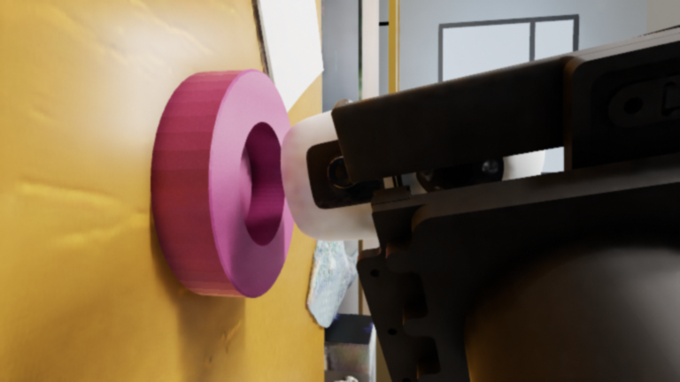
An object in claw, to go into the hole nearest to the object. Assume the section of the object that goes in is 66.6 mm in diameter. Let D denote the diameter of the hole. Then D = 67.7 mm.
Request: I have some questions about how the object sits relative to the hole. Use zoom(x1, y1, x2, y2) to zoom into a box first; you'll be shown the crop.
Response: zoom(130, 0, 400, 270)
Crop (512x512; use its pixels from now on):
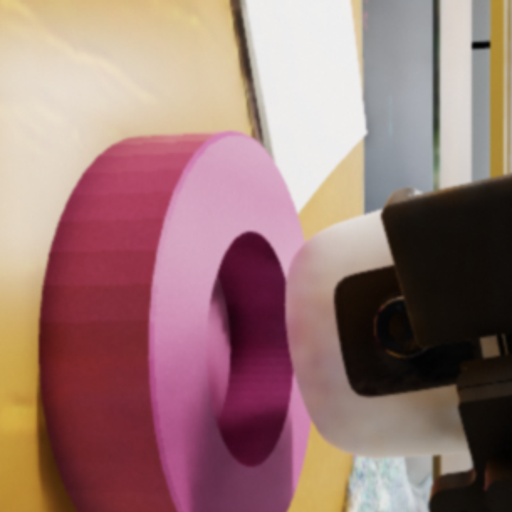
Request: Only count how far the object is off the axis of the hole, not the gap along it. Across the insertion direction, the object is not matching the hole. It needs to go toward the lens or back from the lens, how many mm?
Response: Back from the lens, 5.6 mm.
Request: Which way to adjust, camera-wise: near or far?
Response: Far.
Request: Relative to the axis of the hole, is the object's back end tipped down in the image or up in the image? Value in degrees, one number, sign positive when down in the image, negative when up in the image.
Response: -9.9
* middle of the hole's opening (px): (257, 349)
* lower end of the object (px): (319, 348)
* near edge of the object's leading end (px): (285, 348)
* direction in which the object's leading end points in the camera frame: [-0.97, 0.17, 0.19]
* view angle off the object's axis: 73.0 degrees
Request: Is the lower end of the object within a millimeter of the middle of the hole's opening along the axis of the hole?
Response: no
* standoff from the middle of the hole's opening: 20.5 mm
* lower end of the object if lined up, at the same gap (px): (325, 349)
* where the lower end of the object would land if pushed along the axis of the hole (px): (250, 348)
